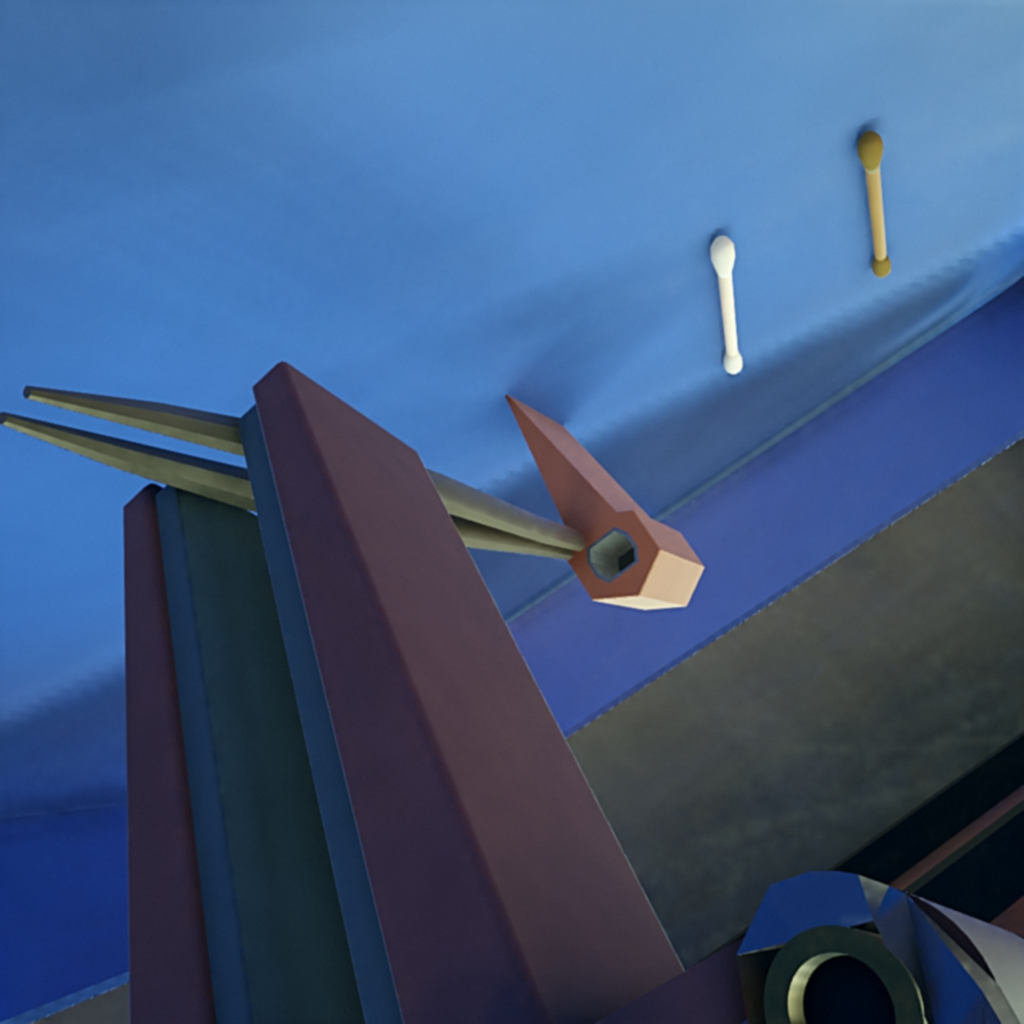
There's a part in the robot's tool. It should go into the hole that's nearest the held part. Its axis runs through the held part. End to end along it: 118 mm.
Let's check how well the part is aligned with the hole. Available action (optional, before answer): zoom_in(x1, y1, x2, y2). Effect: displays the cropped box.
zoom_in(440, 460, 660, 680)
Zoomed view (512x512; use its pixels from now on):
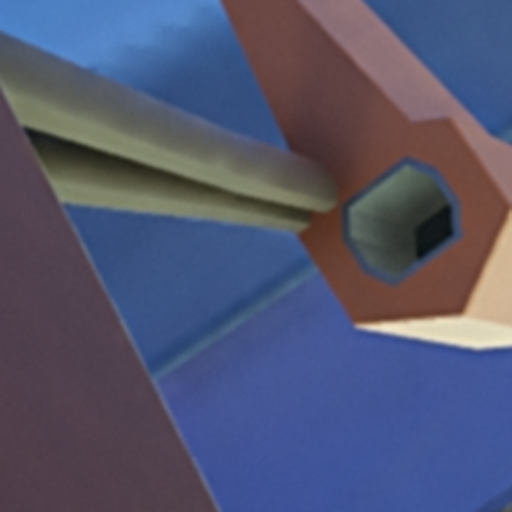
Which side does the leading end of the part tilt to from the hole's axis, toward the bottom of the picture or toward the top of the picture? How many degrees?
up, 1°
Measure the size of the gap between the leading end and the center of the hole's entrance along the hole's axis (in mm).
1.6 mm
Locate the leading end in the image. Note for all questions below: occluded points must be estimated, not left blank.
[302, 195]
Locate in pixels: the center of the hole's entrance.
[400, 221]
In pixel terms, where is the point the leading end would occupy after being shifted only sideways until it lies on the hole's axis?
[394, 219]
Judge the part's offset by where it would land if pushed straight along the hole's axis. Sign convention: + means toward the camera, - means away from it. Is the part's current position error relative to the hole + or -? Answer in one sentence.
The error is -.
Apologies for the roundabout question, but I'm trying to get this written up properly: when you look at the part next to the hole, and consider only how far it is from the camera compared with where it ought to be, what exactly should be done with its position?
Move it closer to the camera
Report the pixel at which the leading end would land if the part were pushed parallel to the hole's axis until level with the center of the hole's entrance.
[310, 197]
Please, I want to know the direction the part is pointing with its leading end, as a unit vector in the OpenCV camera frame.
[0.42, 0.12, 0.90]
